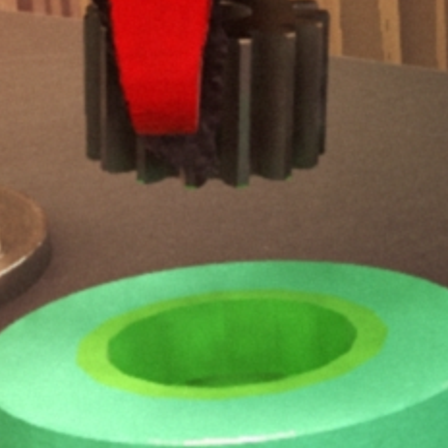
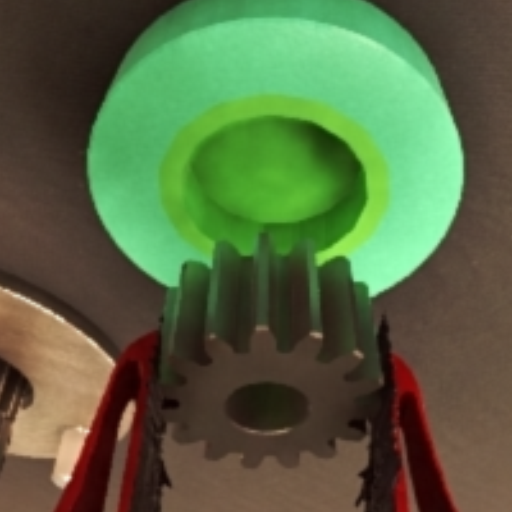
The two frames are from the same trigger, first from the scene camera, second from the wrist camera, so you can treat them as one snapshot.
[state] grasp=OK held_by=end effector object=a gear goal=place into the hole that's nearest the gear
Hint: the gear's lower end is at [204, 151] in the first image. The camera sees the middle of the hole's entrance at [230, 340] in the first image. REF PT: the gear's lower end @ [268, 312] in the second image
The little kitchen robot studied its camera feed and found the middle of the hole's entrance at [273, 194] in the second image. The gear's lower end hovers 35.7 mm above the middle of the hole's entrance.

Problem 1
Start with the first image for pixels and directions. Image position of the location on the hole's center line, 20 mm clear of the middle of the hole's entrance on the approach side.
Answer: [222, 235]

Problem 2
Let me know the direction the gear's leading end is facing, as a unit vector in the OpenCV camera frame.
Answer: [0.00, 0.93, 0.38]

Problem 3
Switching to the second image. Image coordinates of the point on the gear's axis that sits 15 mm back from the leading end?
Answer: [267, 366]

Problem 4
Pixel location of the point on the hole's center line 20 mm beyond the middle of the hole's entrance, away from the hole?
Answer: [271, 252]

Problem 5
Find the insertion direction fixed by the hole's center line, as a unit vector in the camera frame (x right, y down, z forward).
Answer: [0.08, -0.62, 0.78]

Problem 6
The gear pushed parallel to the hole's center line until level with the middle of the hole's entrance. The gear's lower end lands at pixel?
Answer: [274, 200]

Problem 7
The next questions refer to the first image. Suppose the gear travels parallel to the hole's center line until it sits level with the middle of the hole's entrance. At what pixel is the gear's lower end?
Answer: [219, 341]

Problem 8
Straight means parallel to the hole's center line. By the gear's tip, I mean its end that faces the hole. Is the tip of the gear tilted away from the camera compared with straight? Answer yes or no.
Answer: yes

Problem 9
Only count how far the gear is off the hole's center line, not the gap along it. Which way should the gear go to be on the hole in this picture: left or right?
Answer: right

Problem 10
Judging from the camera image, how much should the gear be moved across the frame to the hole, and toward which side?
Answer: 2.0 mm toward the right

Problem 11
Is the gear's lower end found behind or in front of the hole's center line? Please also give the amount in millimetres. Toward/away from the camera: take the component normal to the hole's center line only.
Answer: 0.1 mm behind

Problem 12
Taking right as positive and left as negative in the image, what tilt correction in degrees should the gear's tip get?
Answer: 5°

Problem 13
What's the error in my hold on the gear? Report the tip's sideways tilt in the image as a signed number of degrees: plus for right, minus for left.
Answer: -5°
